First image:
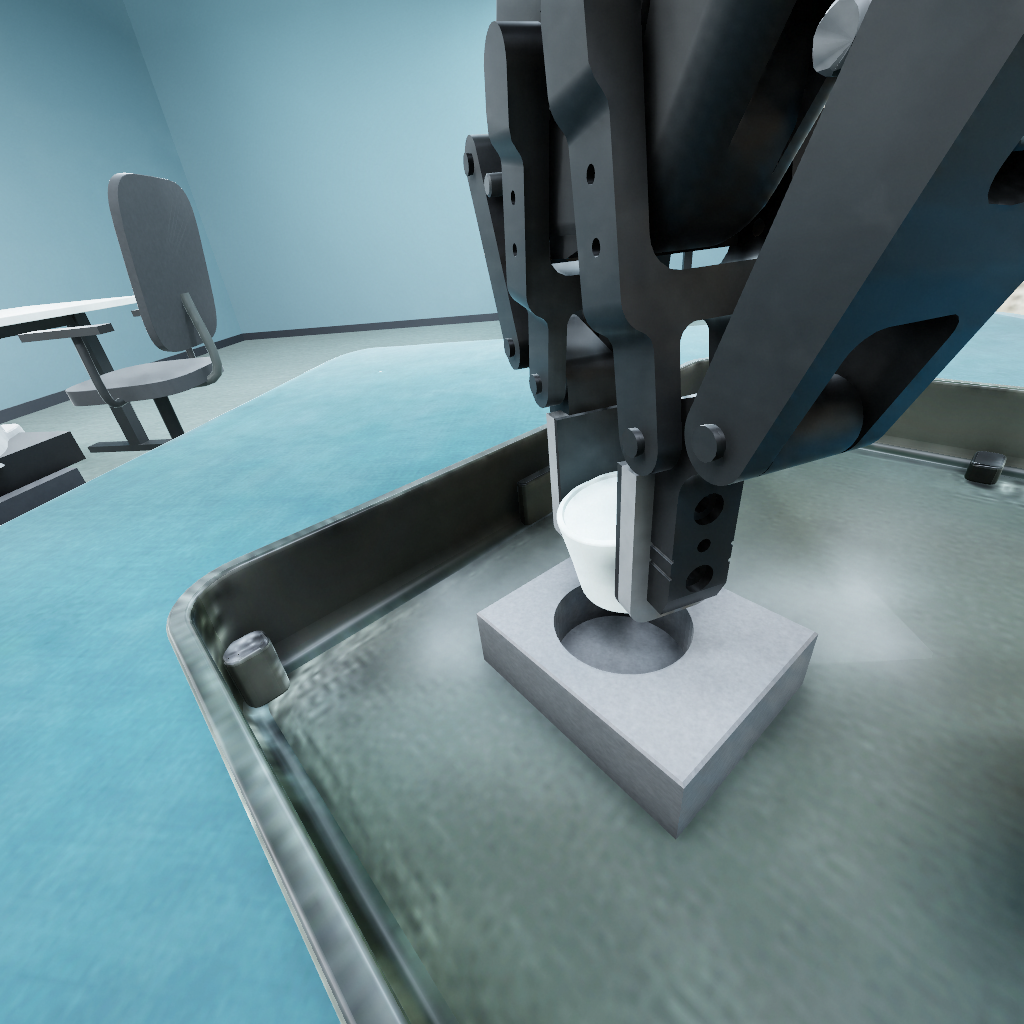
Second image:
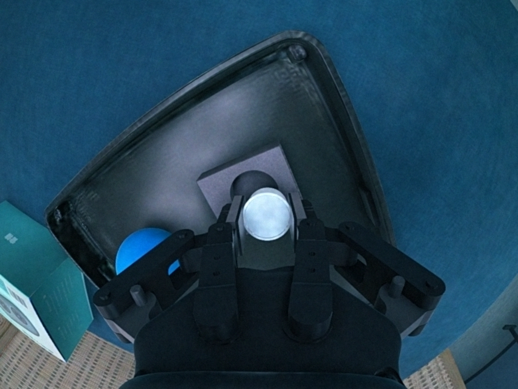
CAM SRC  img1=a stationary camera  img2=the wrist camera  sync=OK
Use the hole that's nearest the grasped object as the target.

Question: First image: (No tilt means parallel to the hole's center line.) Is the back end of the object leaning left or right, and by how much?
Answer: Left, 10°
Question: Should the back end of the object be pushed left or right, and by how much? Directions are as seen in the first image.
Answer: Right, 10°
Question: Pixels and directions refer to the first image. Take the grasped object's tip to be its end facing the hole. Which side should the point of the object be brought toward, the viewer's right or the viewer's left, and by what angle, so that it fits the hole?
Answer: The viewer's left, 10°
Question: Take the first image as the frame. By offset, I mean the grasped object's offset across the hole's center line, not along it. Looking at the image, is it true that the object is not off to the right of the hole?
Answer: No
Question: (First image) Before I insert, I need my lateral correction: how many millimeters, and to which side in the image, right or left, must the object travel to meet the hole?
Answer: 2.2 mm, left
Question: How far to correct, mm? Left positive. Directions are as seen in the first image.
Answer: 2.2 mm
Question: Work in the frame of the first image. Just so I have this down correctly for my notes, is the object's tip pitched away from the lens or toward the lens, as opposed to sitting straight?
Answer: Away
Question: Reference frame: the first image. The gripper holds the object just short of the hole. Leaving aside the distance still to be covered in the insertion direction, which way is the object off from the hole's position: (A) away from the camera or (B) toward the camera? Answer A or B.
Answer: A
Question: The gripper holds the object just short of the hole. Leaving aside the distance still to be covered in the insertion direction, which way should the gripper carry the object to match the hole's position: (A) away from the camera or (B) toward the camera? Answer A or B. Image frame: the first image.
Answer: B
